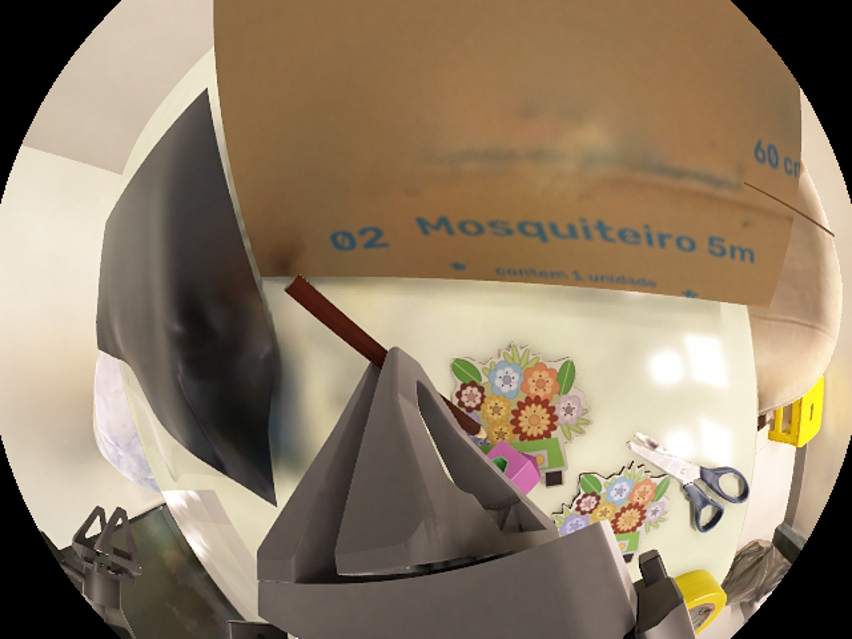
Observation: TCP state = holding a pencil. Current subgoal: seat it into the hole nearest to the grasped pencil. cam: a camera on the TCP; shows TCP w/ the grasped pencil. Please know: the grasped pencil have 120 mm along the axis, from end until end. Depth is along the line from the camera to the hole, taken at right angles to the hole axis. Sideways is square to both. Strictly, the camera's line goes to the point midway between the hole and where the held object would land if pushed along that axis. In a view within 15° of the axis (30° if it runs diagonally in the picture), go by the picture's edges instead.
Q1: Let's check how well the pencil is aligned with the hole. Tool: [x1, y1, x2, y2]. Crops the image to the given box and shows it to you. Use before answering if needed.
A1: [430, 380, 570, 520]
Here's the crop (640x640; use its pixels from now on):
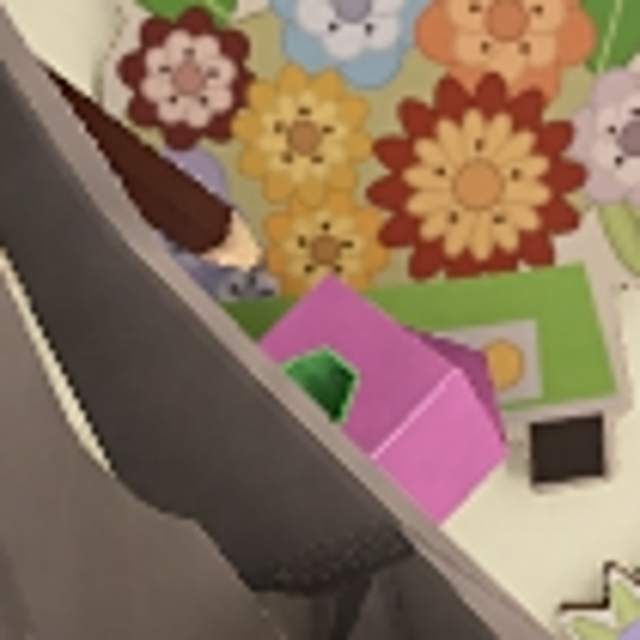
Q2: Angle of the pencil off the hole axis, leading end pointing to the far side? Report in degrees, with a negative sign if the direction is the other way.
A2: 2
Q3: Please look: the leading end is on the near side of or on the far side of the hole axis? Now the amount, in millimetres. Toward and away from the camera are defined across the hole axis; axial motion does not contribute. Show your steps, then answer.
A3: Leading end at (268, 270), hole at (309, 393)
Gap along the axis ≈ 22.0 mm
Pushed straight in, it lands at (327, 351)
Its miss has a component of 23.6 px to the far side
Scale that way ≈ 6.61 px/mm
Offset = 23.6 / 6.61 = 3.6 mm
=> far side, 3.6 mm
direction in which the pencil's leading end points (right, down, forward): [0.60, 0.61, 0.52]
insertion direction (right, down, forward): [0.48, 0.74, 0.47]
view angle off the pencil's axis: 35°
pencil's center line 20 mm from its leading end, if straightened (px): (201, 178)
